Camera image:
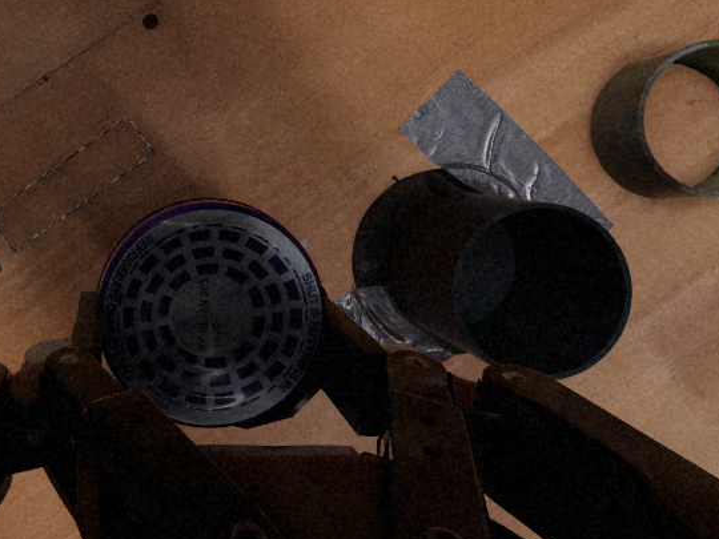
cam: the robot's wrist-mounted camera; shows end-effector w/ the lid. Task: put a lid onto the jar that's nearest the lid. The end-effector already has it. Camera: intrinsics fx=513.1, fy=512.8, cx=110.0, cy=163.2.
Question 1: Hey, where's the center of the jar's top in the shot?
(245, 337)
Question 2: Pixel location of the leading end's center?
(205, 307)
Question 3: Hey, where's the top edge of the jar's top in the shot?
(245, 244)
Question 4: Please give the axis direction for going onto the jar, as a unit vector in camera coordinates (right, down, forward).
[0.02, -0.01, 1.00]
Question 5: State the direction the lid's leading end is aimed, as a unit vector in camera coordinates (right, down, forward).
[-0.01, -0.05, 1.00]
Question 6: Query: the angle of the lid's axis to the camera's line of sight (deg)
22
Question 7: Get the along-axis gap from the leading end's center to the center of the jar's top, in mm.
13.3
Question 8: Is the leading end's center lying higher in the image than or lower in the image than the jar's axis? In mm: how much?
13.6 mm higher
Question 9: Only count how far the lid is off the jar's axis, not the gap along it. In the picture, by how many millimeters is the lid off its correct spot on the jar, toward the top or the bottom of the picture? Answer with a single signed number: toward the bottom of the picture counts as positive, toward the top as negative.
-13.6 mm
